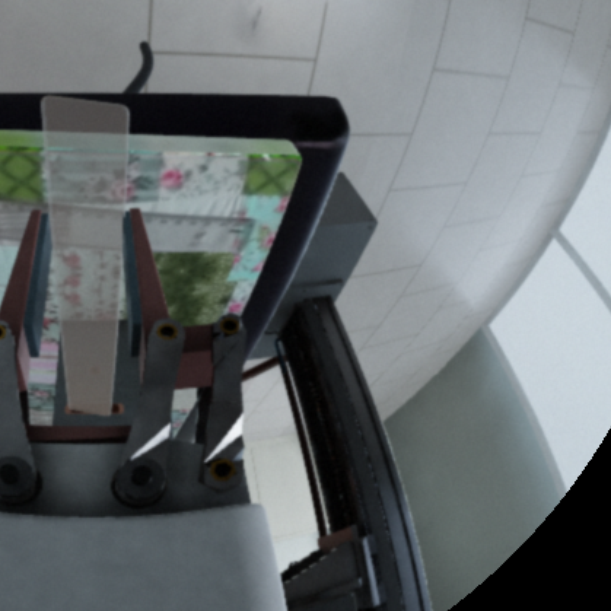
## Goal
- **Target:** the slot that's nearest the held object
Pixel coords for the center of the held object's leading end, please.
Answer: (89,412)
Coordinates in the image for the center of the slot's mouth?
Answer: (94,408)
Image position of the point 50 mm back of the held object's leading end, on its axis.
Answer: (88,377)
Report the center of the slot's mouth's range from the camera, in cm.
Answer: 32.1 cm
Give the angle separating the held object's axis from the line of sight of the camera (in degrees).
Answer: 27°
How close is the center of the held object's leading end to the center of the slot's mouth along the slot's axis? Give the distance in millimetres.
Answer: Hard to tell from this far: about 0 to 24 mm. A closer look would help.
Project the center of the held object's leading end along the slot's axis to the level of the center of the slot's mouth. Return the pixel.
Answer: (89,412)
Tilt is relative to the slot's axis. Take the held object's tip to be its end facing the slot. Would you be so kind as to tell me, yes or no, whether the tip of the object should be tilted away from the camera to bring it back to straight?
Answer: Yes
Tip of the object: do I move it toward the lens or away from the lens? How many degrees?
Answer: Away from the lens, 5°
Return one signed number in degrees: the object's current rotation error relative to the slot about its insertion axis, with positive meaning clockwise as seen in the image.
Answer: 12
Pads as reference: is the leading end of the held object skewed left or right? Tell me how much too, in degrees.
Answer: left, 1°
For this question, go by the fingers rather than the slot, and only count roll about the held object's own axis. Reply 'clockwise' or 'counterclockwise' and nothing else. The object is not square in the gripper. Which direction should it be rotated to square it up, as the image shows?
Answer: counterclockwise
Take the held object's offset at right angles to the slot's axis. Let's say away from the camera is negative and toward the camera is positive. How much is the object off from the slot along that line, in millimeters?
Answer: +2.8 mm
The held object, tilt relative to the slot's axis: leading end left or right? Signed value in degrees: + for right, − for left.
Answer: -1
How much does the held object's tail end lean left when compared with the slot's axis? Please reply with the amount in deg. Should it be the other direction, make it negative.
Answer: -1
